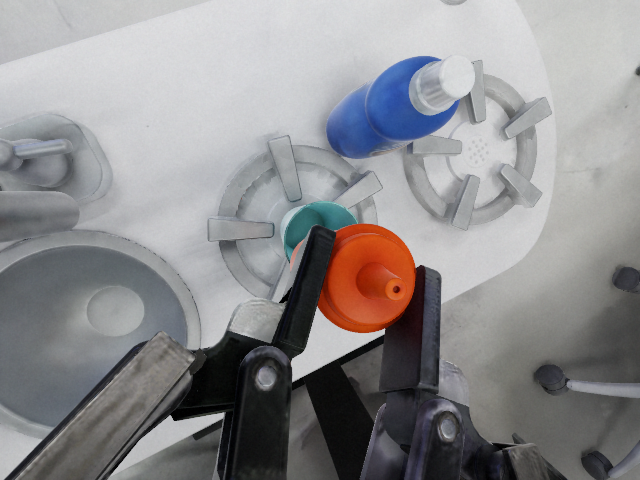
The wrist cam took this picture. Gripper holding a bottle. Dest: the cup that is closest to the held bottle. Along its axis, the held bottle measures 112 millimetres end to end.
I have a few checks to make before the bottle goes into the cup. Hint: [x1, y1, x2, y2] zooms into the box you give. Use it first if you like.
[150, 130, 460, 440]
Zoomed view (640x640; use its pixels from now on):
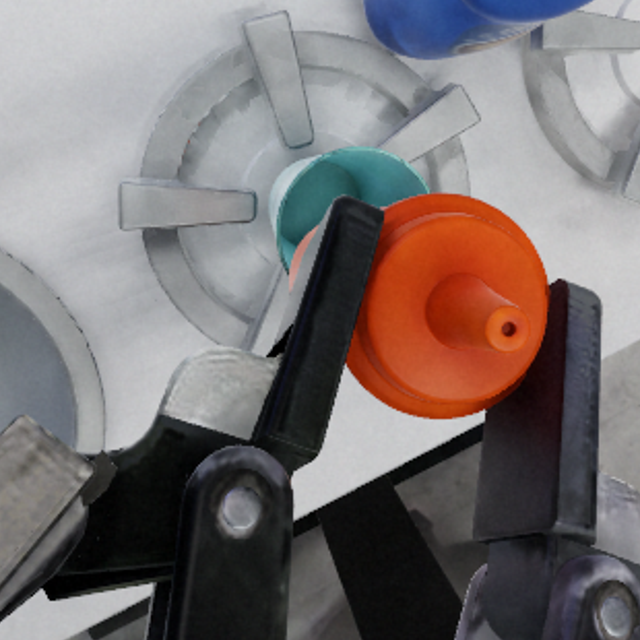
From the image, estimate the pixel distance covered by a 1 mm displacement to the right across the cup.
3.3
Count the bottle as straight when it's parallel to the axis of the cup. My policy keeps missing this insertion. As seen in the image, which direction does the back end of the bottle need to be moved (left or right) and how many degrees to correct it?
Right, 3.6 degrees
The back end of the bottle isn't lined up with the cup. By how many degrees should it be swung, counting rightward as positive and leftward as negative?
+3.6°
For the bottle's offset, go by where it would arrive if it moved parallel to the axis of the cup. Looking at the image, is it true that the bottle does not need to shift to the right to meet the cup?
No
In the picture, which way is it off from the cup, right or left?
left
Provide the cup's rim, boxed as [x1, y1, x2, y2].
[280, 150, 434, 307]
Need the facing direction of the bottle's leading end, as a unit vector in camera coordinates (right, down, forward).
[-0.17, 0.02, 0.99]
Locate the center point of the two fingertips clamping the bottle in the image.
(447, 264)
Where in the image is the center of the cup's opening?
(359, 230)
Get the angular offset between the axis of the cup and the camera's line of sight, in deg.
16.4 degrees
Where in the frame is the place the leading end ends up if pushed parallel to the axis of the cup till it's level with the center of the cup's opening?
(344, 271)
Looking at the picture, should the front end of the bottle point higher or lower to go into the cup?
higher
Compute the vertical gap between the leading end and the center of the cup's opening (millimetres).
9.0 mm
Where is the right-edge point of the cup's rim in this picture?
(435, 227)
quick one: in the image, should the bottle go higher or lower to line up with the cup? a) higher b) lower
a
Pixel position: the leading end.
(351, 278)
